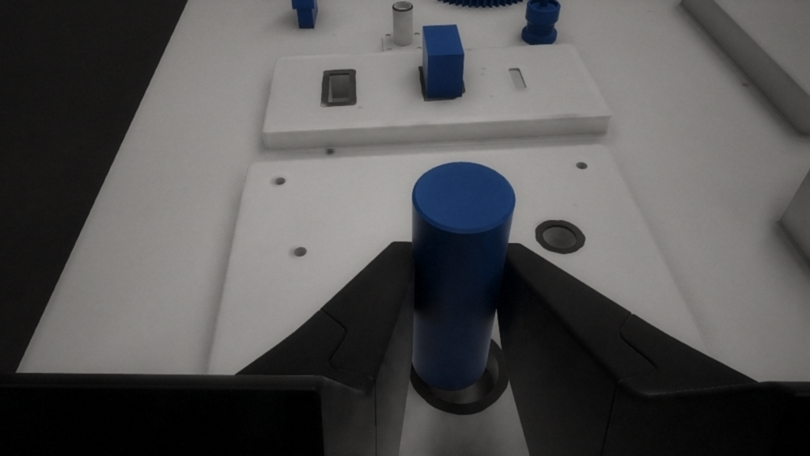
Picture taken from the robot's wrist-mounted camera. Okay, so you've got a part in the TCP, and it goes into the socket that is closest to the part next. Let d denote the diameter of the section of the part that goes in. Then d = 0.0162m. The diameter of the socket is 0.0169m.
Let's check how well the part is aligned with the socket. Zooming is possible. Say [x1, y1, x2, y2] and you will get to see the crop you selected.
[320, 126, 650, 456]
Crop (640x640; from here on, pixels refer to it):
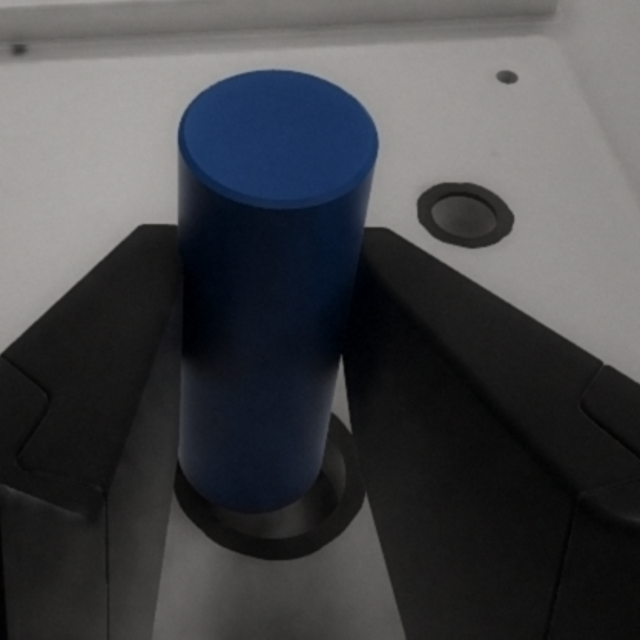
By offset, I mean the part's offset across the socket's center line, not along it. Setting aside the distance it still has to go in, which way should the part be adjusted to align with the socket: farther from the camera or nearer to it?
Nearer
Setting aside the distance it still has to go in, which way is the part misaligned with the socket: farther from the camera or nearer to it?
Farther
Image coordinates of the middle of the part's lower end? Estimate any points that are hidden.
(249,449)
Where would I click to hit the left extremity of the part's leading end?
(178,442)
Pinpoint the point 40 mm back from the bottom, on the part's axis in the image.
(269,210)
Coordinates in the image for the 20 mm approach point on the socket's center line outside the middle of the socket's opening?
(278,360)
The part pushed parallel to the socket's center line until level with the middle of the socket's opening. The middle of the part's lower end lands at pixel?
(249,458)
